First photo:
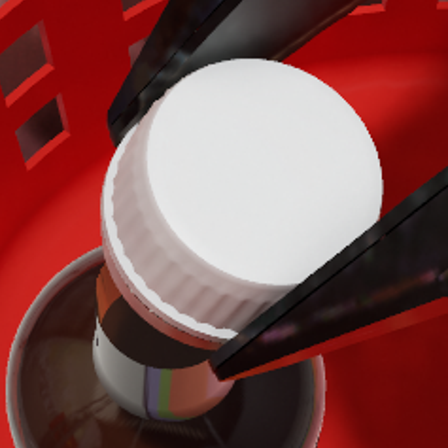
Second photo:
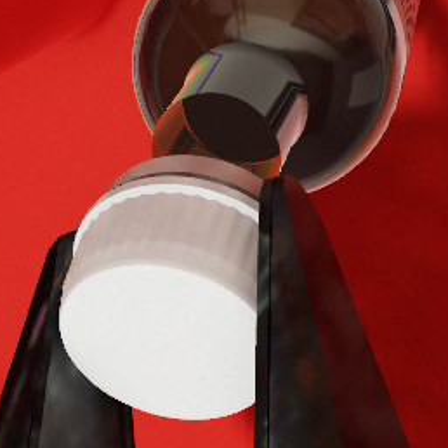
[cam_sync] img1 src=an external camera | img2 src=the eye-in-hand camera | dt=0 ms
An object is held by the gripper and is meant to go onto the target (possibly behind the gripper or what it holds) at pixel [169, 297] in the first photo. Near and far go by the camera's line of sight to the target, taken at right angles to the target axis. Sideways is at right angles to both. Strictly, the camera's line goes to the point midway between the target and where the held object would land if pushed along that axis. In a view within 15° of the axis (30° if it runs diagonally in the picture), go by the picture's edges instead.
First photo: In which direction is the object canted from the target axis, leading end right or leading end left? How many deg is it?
Left, 14°

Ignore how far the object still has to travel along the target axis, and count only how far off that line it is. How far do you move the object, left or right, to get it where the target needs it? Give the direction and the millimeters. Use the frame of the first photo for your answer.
3.8 mm left

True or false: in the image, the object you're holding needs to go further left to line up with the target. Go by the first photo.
True
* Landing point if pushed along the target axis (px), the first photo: [209, 287]
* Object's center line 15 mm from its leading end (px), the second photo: [166, 346]
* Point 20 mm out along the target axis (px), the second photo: [168, 240]
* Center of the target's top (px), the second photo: [215, 155]

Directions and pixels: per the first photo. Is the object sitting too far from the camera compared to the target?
Yes

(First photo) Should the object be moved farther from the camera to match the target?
No
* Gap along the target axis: 1.17 cm
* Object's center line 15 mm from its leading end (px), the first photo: [266, 170]
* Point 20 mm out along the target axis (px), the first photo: [173, 215]
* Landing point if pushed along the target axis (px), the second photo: [224, 188]
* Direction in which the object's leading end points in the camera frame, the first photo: [-0.24, 0.30, 0.92]

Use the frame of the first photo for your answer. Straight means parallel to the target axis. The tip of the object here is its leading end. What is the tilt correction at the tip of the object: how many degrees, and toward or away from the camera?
2° away from the camera

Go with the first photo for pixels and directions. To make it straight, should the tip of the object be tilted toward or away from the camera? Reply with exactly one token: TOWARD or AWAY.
AWAY
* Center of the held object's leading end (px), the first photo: [215, 240]
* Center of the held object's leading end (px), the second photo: [200, 237]
